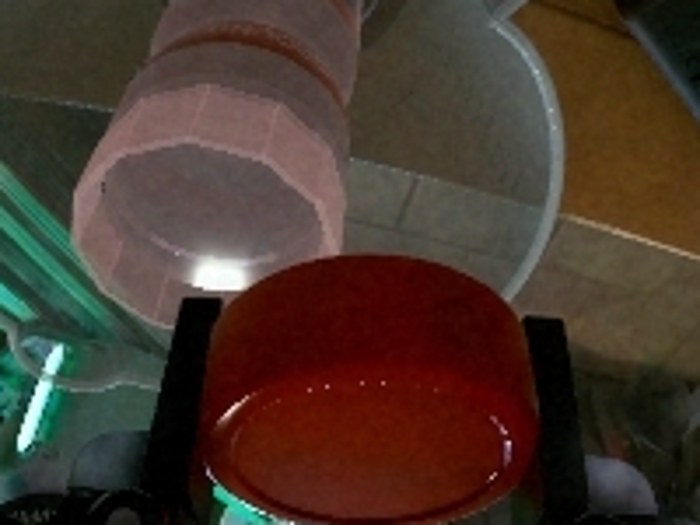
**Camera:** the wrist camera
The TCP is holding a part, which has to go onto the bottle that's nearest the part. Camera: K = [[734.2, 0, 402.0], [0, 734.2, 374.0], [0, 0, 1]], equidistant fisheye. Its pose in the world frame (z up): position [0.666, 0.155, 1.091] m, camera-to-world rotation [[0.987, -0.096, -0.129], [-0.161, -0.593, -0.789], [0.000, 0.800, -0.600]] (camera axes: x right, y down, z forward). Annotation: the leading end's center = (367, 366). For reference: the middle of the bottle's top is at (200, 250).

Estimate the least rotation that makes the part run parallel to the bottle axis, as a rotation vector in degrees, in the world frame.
[0, -2, 0]
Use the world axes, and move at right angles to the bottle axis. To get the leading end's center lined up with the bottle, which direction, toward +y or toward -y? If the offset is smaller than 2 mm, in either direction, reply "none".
+y
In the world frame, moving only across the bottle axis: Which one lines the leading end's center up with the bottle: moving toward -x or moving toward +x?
-x
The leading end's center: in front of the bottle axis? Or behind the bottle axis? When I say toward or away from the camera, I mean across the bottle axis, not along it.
Behind
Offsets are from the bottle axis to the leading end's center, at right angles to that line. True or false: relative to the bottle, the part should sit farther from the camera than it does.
False
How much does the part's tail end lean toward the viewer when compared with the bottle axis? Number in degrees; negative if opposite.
1
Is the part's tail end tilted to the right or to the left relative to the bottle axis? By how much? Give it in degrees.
2 degrees right
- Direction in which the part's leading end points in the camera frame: [-0.03, -0.80, 0.61]
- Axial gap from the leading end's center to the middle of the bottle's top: 14.2 mm
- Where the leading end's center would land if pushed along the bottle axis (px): (369, 305)
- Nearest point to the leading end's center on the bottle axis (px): (185, 312)
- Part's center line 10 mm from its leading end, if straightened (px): (365, 415)
